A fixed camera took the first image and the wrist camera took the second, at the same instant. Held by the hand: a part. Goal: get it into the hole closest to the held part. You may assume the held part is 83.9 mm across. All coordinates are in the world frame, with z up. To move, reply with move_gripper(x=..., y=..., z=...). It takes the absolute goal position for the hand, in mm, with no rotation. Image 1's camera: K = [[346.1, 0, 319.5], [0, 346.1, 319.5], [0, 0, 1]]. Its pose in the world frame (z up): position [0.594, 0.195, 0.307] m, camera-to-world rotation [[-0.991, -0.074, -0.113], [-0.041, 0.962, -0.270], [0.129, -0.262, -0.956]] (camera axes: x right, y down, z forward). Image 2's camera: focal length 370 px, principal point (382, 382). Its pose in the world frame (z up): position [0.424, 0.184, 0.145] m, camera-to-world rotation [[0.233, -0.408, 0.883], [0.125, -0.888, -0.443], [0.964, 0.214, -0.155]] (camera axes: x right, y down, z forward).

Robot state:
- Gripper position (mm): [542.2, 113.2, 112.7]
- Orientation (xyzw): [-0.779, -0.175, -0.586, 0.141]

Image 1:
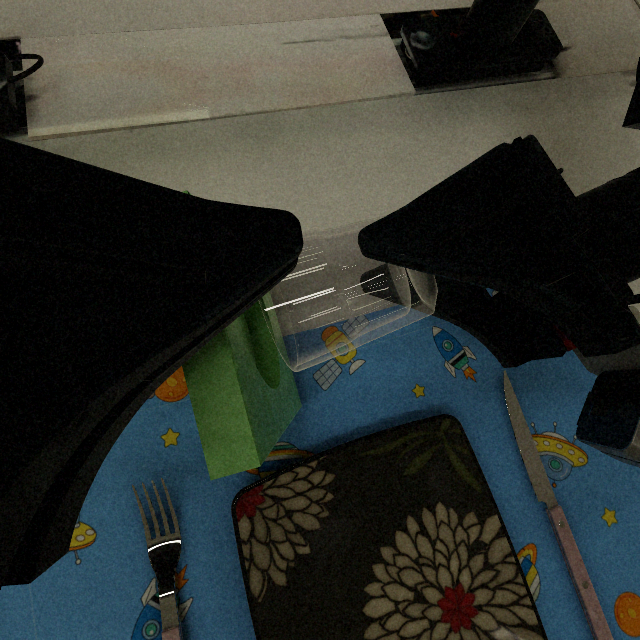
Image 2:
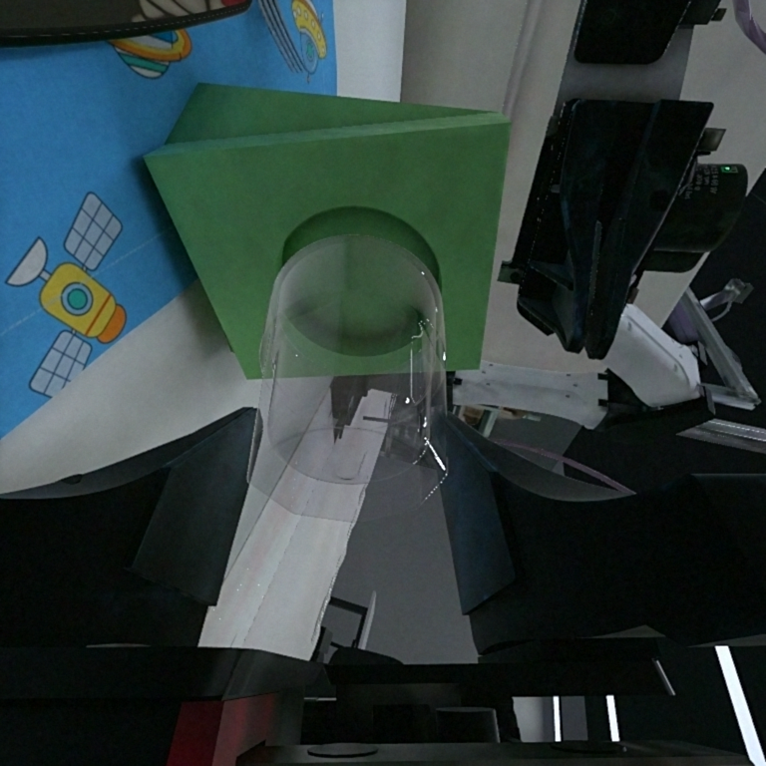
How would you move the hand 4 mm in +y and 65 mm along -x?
move_gripper(x=477.2, y=117.2, z=112.7)
